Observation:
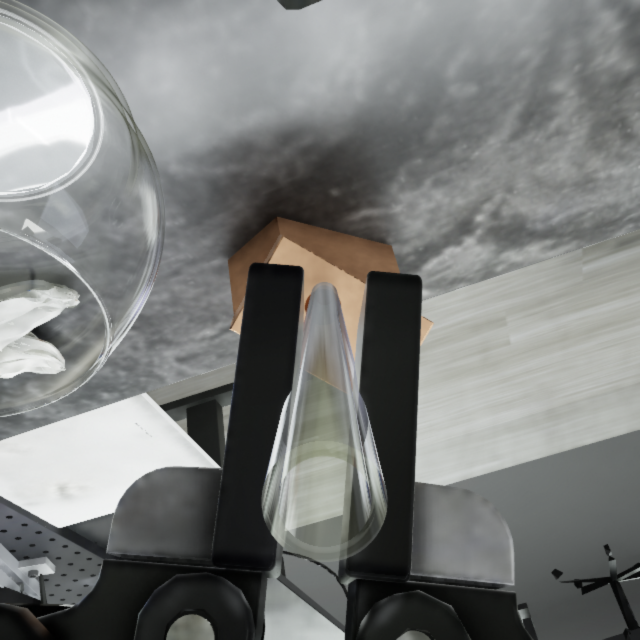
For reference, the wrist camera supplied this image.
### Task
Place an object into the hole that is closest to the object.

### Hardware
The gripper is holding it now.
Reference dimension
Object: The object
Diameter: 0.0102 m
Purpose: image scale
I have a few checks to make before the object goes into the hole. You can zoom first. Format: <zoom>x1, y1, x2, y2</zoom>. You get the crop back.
<zoom>270, 250, 390, 370</zoom>
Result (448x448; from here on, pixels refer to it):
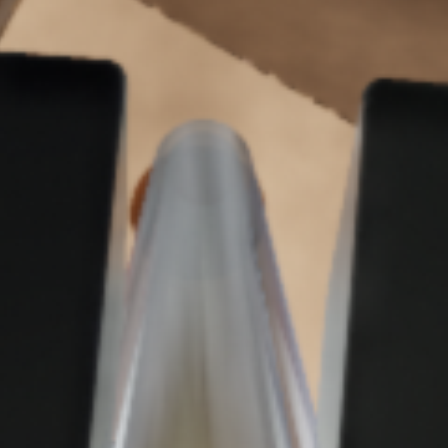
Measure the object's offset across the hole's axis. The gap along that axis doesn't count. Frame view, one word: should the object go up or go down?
down
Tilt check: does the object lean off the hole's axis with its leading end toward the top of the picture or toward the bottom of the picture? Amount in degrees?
1 degree down
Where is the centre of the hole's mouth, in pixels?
(198, 213)
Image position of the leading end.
(203, 168)
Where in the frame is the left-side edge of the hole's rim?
(130, 214)
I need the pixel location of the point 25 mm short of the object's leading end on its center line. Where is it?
(203, 190)
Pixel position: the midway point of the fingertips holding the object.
(234, 196)
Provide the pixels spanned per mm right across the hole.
9.7
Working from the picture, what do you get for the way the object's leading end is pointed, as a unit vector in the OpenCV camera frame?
[0.01, -0.12, 0.99]
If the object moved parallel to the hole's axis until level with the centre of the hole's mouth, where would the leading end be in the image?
(202, 168)
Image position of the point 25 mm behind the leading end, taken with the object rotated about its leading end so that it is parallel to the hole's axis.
(227, 195)
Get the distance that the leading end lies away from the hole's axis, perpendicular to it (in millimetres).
4.7
